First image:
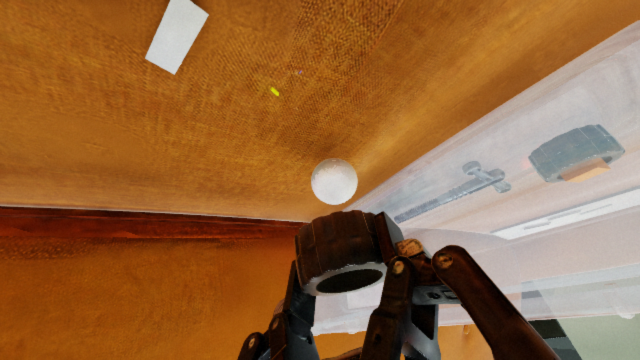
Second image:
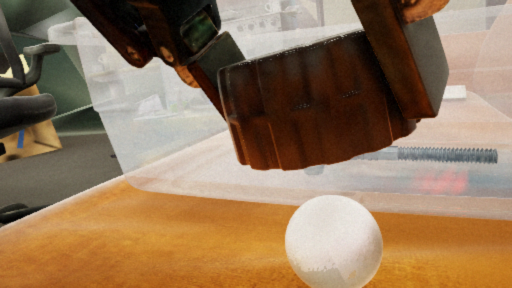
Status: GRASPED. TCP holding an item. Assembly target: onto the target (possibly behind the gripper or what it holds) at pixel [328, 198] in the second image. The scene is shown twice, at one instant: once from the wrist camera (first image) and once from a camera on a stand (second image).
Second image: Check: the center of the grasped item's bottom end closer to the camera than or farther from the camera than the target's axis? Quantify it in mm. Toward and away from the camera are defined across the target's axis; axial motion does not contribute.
7.2 mm closer

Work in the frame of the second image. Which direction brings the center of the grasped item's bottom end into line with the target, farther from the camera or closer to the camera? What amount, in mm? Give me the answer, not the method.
7.2 mm farther

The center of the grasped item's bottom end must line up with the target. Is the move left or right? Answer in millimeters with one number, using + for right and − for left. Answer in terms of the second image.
-0.4

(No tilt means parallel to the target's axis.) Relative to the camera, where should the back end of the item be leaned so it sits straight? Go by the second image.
Away from the camera

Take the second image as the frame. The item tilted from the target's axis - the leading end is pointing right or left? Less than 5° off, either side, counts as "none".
right
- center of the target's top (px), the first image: x=339, y=201
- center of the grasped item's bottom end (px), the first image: x=338, y=234
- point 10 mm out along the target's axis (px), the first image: x=342, y=213
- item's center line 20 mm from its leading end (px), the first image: x=345, y=263
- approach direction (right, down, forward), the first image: [-0.19, -0.83, 0.52]
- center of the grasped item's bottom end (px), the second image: x=323, y=136
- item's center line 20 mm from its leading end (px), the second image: x=310, y=79
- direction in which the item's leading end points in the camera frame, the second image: [0.26, 0.94, 0.24]
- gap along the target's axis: 25.2 mm
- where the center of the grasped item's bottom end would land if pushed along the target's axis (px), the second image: x=330, y=206
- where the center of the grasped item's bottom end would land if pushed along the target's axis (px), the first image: x=330, y=201
